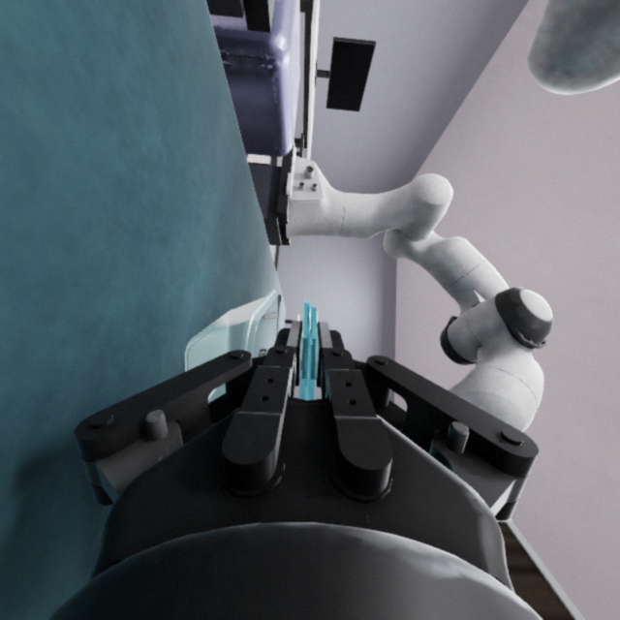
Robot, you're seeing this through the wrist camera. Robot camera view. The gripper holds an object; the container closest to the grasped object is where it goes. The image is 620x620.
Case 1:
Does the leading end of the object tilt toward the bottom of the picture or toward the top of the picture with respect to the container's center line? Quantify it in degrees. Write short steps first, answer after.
Leading end at (300, 366)
10 mm back along its center line: (312, 366)
If it were straight, that would be at (312, 367)
The difference has a component of 0.5 px toward the top of the picture
At about 1.21 px/mm, that's 0.5 / 1.21 = 0.4 mm
Its tail end leans asin(0.4 / 10) = 2° that way, so its leading end points toward the bottom of the picture
So: 2 degrees down
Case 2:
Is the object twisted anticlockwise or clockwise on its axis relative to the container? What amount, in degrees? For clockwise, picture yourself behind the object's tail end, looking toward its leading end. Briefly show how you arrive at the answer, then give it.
Across its leading end, its midline runs from (297, 434) to (303, 295)
Matched to the container, that would run from (297, 428) to (303, 297)
So it's rolled about 8° clockwise
So: 8 degrees clockwise
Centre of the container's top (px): (267, 365)
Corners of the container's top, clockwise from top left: (280, 290), (274, 383), (247, 490), (253, 325)
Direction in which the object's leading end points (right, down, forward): [-1.00, -0.04, -0.03]
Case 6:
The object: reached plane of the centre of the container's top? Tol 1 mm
No
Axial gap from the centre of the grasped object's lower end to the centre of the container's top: 28.0 mm
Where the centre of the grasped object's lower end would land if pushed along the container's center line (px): (267, 364)
